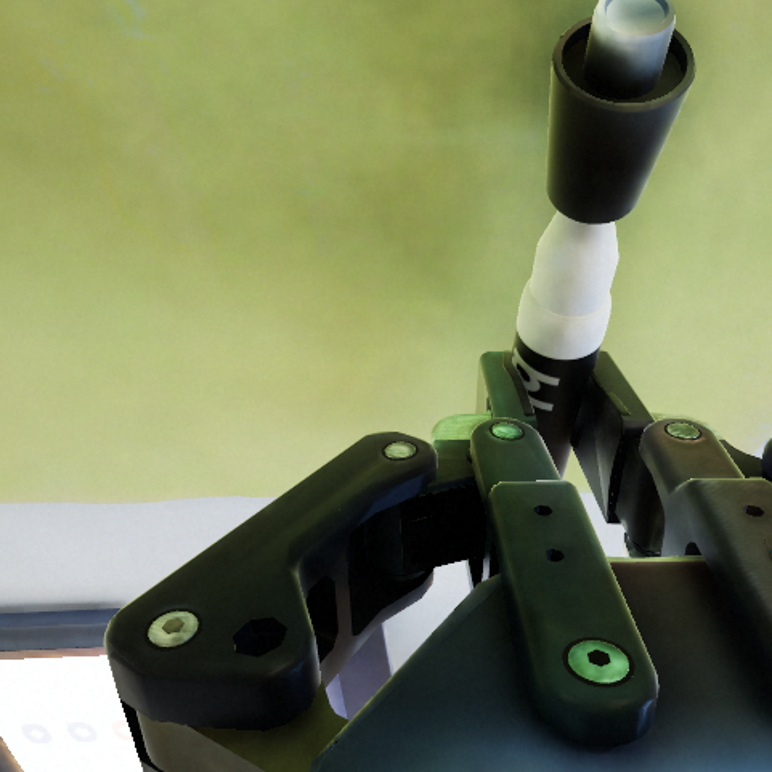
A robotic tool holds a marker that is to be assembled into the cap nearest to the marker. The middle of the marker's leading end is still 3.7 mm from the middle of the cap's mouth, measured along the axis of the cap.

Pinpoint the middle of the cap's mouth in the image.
[592, 187]

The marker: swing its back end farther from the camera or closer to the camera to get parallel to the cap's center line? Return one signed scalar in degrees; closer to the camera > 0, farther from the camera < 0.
-11

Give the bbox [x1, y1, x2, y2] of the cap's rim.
[547, 153, 638, 222]

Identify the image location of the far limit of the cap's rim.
[600, 154]

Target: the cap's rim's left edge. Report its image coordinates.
[548, 179]

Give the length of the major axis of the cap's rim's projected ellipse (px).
92

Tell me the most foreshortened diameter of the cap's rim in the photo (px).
69

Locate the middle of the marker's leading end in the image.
[588, 204]

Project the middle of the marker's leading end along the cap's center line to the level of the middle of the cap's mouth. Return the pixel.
[592, 188]

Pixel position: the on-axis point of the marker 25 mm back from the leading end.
[563, 313]

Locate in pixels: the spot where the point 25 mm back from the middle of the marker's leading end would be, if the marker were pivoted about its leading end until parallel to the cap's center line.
[566, 295]

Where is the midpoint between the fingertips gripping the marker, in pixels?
[541, 390]

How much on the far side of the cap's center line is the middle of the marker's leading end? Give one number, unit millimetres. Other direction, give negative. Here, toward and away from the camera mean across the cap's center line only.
-0.2

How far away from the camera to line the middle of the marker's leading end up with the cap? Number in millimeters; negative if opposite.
0.2
